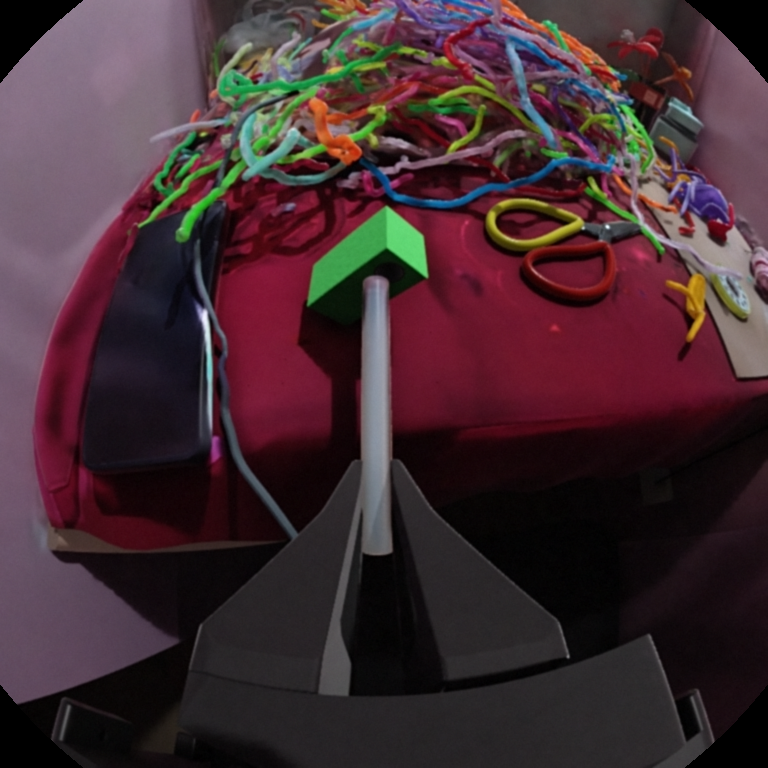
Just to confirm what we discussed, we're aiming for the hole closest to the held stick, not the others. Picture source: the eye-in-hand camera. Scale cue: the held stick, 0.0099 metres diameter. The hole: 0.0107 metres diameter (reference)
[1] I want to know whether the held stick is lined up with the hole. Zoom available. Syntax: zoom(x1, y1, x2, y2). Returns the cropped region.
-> zoom(340, 250, 460, 370)
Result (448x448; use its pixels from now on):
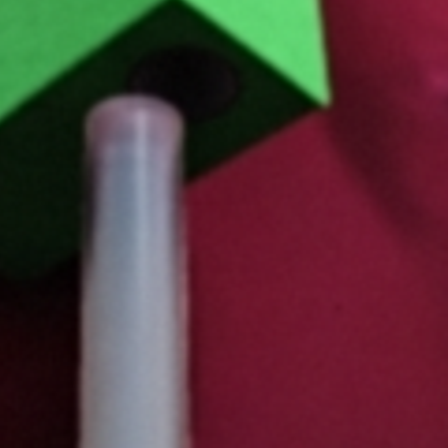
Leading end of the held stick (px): (133, 123)
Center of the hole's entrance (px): (183, 86)
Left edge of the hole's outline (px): (132, 86)
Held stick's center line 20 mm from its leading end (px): (133, 291)
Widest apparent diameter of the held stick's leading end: 96 px
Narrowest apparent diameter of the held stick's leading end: 53 px
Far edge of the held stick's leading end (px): (134, 149)
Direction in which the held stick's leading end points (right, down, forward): [-0.01, -0.95, 0.30]
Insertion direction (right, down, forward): [0.00, -0.91, 0.41]

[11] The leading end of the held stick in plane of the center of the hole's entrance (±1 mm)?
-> No
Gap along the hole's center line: 0.38 cm
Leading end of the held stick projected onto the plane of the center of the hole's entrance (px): (134, 96)
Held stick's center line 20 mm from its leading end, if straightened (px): (131, 279)

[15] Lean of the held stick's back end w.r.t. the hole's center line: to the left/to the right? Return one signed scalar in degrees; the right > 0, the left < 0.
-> 0.5

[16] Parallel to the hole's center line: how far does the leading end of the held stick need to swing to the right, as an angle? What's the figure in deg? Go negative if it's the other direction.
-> 0.5

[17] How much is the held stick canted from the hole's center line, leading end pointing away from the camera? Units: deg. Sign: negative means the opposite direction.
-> -6.7

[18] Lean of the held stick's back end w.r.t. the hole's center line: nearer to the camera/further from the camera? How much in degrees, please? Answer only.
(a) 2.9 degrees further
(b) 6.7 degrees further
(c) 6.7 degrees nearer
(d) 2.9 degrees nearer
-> b

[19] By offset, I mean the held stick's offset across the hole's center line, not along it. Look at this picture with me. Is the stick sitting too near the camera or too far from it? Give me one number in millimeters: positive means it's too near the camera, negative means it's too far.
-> -1.7 mm
